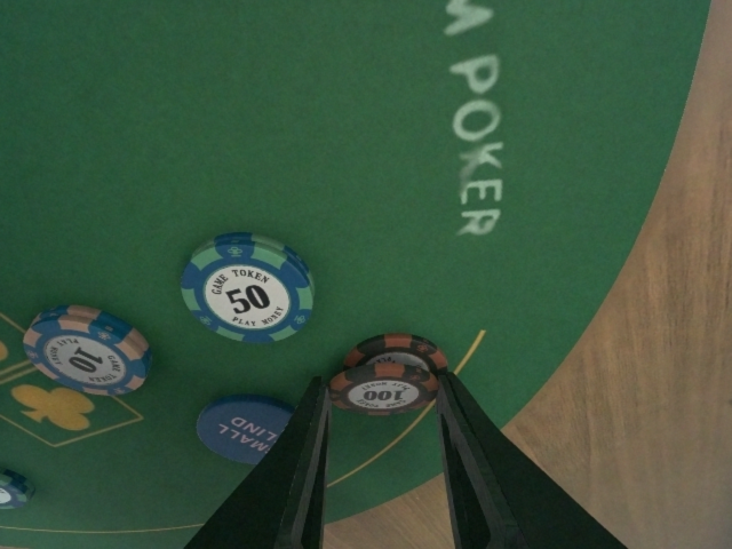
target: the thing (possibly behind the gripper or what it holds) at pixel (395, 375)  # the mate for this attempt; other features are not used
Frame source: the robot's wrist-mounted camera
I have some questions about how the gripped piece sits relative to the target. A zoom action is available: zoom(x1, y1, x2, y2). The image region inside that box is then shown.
zoom(230, 319, 460, 549)
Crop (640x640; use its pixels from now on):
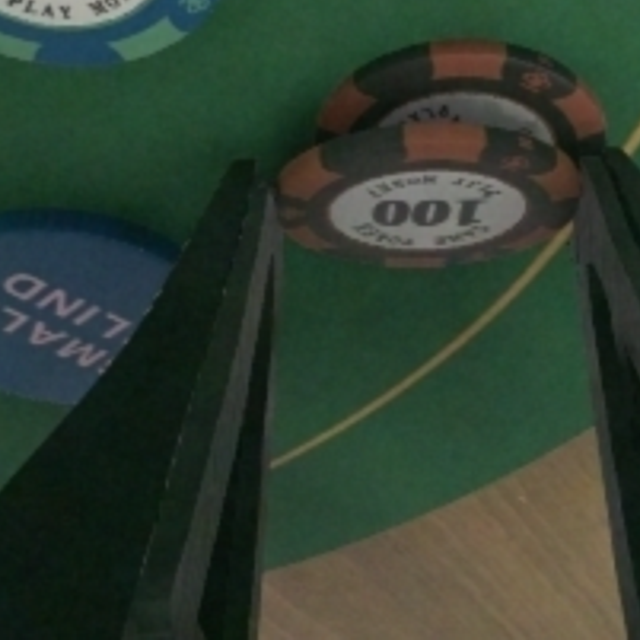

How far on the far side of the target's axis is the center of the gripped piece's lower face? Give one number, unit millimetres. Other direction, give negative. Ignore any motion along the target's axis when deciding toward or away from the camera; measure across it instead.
0

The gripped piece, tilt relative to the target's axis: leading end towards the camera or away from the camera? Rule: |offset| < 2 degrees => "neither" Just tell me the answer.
towards

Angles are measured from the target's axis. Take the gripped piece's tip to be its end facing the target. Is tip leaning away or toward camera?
toward

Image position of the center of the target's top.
[460, 158]

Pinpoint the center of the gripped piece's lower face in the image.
[426, 189]

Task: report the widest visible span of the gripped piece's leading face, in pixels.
306 px

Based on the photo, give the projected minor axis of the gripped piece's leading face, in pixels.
127 px

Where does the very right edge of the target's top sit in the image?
[609, 151]

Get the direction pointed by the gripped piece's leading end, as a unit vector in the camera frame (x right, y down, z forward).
[-0.02, -0.77, 0.64]

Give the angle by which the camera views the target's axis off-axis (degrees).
51 degrees

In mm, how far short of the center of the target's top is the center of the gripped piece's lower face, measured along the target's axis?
5 mm

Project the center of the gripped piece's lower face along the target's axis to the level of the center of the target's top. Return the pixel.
[425, 157]
